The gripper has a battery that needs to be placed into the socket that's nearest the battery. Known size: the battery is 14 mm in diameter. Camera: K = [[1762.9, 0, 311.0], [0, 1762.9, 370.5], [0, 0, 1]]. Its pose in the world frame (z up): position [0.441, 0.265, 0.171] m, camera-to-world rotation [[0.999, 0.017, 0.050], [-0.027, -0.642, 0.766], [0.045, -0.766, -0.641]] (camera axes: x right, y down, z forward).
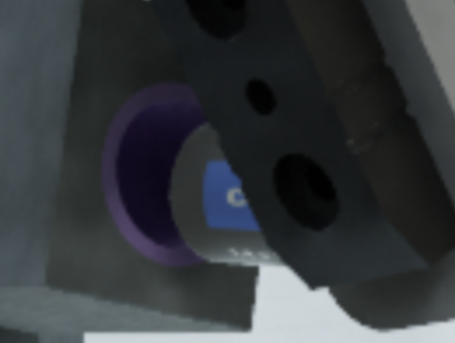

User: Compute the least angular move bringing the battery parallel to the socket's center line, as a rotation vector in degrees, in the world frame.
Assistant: [-4, -5, -1]

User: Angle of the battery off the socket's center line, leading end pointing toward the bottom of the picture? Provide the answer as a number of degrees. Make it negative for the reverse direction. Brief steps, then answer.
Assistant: Leading end at [219, 191]
10 mm back along its center line: [290, 193]
If it were straight, that would be at [285, 184]
The difference has a component of 10.1 px toward the bottom of the picture
At about 10.61 px/mm, that's 10.1 / 10.61 = 1.0 mm
Its rear end leans asin(1.0 / 10) = 6° that way, so its leading end points toward the top of the picture
Answer: -6

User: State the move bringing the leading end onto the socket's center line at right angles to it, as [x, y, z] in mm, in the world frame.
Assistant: [-1.2, 0.4, 2.0]

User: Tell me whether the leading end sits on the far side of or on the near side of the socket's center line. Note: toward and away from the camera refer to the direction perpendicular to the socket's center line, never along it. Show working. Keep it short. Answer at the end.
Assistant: Leading end at [219, 191], socket at [177, 174]
Gap along the axis ≈ 4.7 mm
Pushed straight in, it lands at [189, 194]
Its miss has a component of 10.0 px to the far side
Scale that way ≈ 7.87 px/mm
Offset = 10.0 / 7.87 = 1.3 mm
Answer: Far side

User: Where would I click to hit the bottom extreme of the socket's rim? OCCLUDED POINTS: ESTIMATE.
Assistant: [186, 249]

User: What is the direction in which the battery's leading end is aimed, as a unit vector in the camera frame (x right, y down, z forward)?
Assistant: [-0.71, -0.10, 0.69]

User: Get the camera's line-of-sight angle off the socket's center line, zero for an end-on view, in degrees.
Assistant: 38°

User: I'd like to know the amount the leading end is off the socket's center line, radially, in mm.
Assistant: 2.4 mm
